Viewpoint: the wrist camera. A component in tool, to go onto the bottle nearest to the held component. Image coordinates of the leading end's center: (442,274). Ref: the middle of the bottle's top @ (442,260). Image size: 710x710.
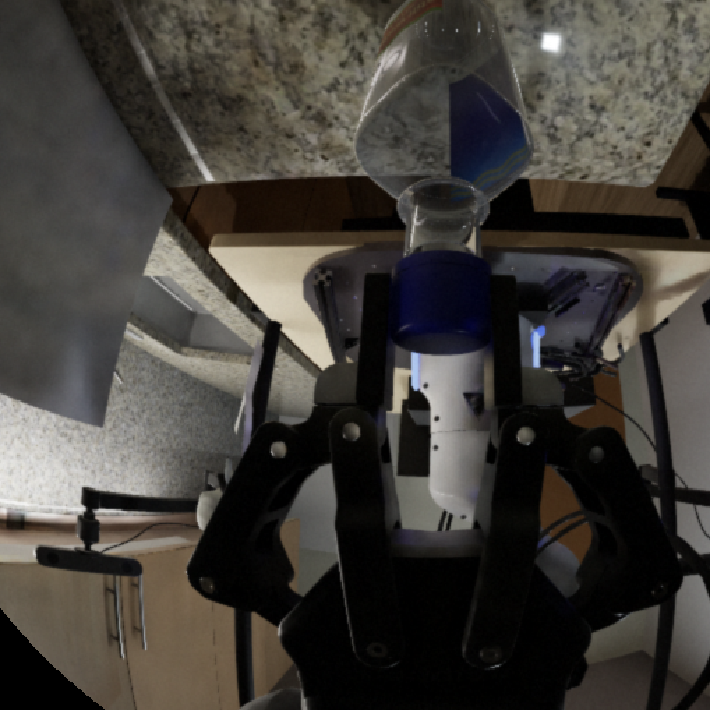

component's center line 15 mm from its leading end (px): (442,321)
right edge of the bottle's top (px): (482,261)
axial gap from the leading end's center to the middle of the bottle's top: 6.8 mm
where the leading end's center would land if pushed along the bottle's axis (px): (442,255)
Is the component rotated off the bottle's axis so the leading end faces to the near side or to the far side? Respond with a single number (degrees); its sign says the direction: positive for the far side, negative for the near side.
-2.7
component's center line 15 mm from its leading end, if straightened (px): (441,320)
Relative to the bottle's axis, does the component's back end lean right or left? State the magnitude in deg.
0.5 degrees right
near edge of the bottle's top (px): (442,238)
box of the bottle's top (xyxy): [403, 238, 482, 279]
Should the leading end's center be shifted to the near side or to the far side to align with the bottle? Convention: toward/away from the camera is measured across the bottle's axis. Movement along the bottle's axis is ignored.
far side
